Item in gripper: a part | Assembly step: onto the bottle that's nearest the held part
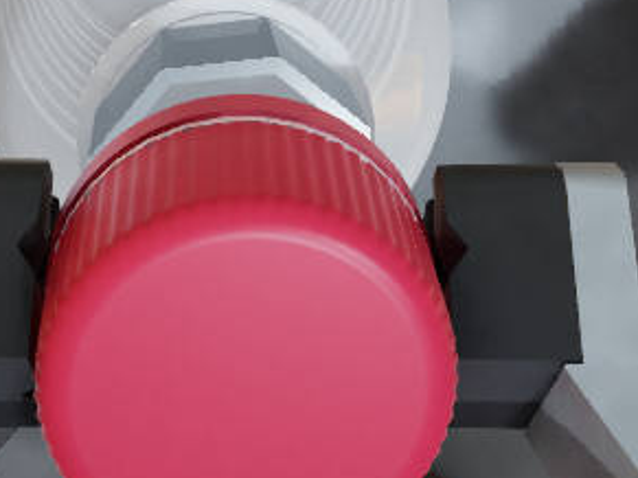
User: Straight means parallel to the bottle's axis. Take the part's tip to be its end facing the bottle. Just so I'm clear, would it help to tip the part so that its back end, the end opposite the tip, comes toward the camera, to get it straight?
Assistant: Yes
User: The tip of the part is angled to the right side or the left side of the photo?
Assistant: It is angled to the right side.
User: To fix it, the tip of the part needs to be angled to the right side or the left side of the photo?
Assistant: It needs to be angled to the left side.
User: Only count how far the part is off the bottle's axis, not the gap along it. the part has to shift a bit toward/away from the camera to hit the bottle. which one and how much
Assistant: toward, 4.3 mm
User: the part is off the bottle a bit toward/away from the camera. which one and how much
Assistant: away, 4.3 mm
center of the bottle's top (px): [235, 199]
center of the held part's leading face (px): [240, 270]
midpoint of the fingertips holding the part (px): [244, 175]
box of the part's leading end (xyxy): [49, 92, 426, 436]
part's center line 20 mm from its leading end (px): [248, 390]
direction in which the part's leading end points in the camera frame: [-0.08, -0.31, 0.95]
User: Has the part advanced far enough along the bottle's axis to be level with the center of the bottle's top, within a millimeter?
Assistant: no
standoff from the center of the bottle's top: 6.1 mm
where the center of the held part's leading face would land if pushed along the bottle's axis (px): [237, 246]
